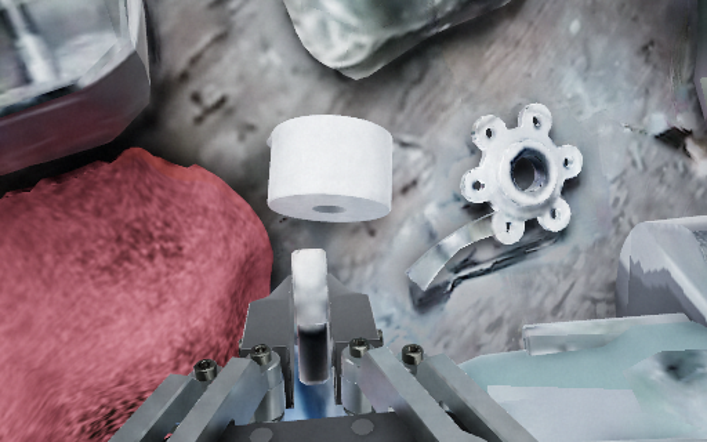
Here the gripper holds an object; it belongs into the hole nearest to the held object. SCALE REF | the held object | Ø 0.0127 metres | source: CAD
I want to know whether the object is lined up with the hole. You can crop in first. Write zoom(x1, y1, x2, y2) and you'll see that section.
zoom(190, 140, 410, 360)
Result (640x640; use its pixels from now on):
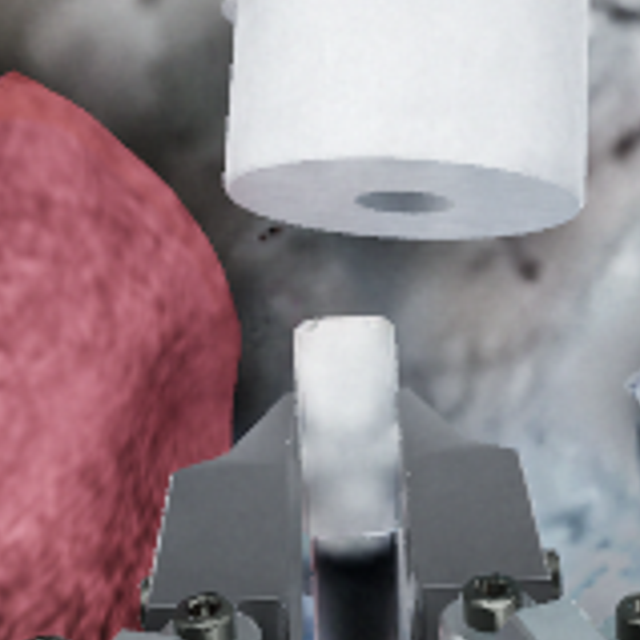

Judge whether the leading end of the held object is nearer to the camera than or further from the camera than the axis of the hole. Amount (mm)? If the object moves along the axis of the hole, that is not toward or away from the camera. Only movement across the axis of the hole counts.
Hard to tell from this view: probably between 12.0 mm nearer and 2.0 mm nearer. I'd look again from closer, or from another side.

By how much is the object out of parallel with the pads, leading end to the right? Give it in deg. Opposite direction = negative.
0

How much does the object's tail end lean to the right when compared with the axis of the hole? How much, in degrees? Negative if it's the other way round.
+6

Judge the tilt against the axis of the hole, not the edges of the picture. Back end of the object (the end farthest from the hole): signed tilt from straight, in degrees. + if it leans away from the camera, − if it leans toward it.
8°

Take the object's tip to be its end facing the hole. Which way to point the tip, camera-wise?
Away from the camera.
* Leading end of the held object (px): [344, 317]
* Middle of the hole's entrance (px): [404, 202]
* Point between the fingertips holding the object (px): [347, 403]
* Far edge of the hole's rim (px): [403, 213]
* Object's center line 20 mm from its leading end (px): [351, 473]
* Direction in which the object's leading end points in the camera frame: [-0.05, -1.00, 0.07]

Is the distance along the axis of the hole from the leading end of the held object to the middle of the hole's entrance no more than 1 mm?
No
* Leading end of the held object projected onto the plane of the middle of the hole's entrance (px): [351, 193]
